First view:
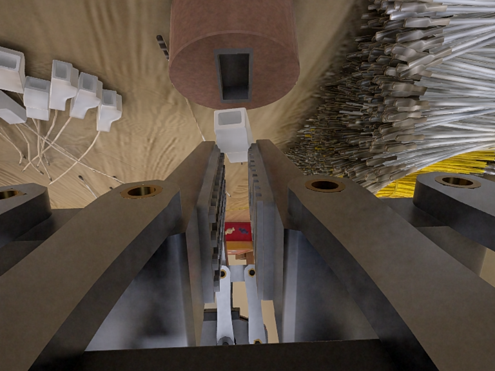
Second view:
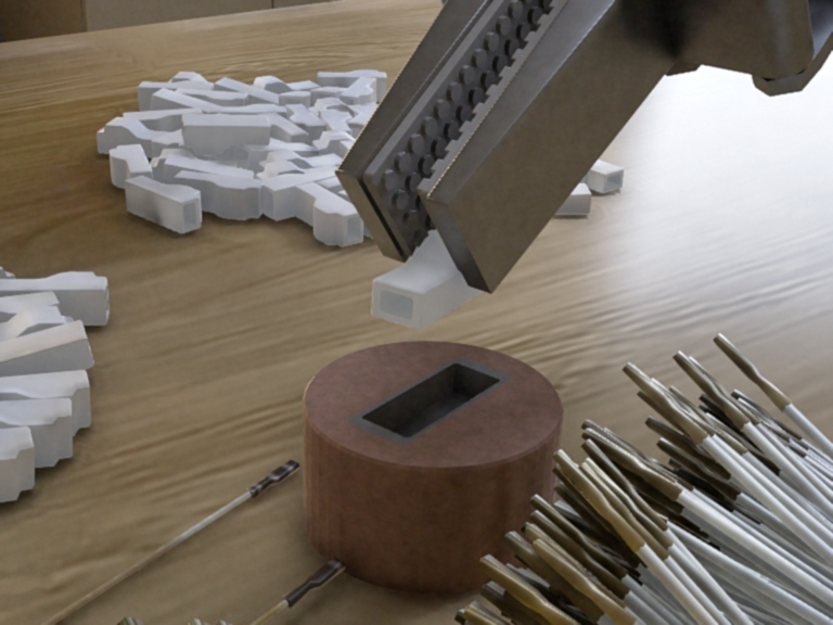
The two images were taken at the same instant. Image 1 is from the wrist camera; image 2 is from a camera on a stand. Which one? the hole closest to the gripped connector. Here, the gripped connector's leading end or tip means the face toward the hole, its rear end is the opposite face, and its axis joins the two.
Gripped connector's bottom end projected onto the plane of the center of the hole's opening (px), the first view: (235, 80)
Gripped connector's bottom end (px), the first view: (236, 129)
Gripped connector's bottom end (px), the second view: (435, 300)

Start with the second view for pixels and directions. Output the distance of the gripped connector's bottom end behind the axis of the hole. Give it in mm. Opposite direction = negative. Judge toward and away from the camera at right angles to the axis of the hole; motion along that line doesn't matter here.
-0.4
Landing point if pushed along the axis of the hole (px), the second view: (431, 399)

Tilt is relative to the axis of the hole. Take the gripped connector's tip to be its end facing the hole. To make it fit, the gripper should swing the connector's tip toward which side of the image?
Right

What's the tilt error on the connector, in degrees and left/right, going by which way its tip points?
2.1° left
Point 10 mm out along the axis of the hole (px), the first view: (235, 104)

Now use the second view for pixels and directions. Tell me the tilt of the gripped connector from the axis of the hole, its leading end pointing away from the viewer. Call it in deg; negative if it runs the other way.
-2.7

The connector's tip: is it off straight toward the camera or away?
Toward, by 2.7°.
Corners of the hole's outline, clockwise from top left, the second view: (360, 417), (455, 362), (501, 380), (407, 438)

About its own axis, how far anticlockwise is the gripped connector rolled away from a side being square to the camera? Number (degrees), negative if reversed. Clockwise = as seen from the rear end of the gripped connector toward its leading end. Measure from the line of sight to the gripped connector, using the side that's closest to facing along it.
-28.1
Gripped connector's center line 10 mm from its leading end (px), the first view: (237, 155)
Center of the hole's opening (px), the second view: (433, 398)
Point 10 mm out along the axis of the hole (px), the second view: (435, 348)
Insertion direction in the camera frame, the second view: [-0.03, 0.90, 0.43]
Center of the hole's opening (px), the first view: (234, 79)

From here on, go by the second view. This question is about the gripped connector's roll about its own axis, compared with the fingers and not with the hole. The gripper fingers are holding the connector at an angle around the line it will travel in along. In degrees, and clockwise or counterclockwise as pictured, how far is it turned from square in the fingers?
8.4 degrees, counterclockwise

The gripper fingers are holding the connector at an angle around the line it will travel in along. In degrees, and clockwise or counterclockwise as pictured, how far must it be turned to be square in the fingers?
8.4 degrees, clockwise
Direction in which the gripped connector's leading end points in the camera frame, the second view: [-0.07, 0.92, 0.38]

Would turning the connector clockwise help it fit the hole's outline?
Yes.
